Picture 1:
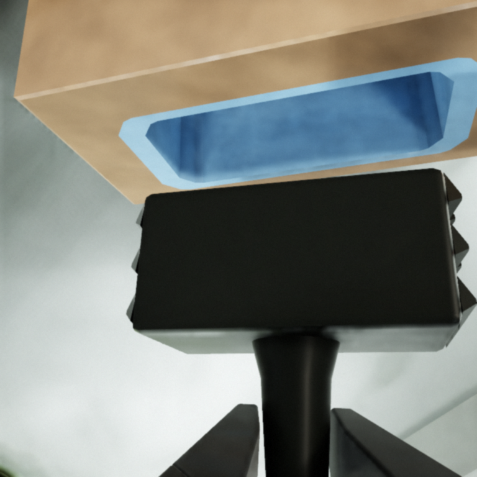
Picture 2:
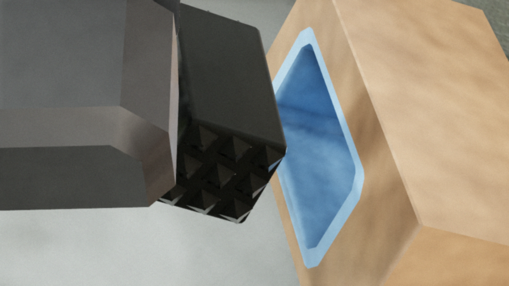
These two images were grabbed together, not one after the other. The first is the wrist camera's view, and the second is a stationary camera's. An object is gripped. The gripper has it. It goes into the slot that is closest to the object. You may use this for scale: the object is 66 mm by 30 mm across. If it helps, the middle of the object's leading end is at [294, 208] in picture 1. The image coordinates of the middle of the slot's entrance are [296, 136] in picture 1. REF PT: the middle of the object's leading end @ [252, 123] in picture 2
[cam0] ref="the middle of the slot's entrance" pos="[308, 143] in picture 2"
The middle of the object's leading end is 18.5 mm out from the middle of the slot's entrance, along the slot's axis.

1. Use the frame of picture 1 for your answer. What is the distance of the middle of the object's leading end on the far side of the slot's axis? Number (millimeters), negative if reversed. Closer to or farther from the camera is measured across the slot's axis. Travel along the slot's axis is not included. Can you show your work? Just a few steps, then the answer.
Picture 1: leading end at [294, 208], slot at [296, 136]
Picture 2: leading end at [252, 123], slot at [308, 143]
Let g be the gap along the axis, d the offset away from picture 1's camera, and s the offset to the right in picture 1
s ≈ -1.8 mm
In picture 1 it looks 15.6 mm out along the axis: 0.85 g + 0.52 d = 15.6
In picture 2 it looks -1.4 mm across the axis (down is positive): 0.75 d + 0.66 s = -1.4
Solving: g = 18.5 mm, d = -0.3 mm
So: -0.3
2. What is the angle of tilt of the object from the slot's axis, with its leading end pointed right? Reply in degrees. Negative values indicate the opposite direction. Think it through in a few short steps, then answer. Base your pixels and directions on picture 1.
Leading end at [294, 208]
50 mm back along its center line: [296, 450]
If it were straight, that would be at [310, 450]
The difference has a component of 14.2 px left
At about 5.32 px/mm, that's 14.2 / 5.32 = 2.7 mm
Its rear end leans asin(2.7 / 50) = 3° that way, so its leading end points right
So: 3
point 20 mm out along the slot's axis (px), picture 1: [302, 214]
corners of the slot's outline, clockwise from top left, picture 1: [136, 124], [457, 66], [441, 147], [185, 185]
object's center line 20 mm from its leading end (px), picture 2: [190, 104]
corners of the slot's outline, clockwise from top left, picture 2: [308, 35], [359, 177], [308, 258], [264, 112]
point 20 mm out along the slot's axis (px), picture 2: [248, 127]
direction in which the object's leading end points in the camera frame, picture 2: [0.89, 0.27, 0.37]
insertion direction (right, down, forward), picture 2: [0.89, 0.22, 0.40]
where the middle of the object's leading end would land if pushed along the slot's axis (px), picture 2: [308, 137]
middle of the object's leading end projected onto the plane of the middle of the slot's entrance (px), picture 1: [289, 136]
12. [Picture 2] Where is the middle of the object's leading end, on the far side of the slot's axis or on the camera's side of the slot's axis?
far side
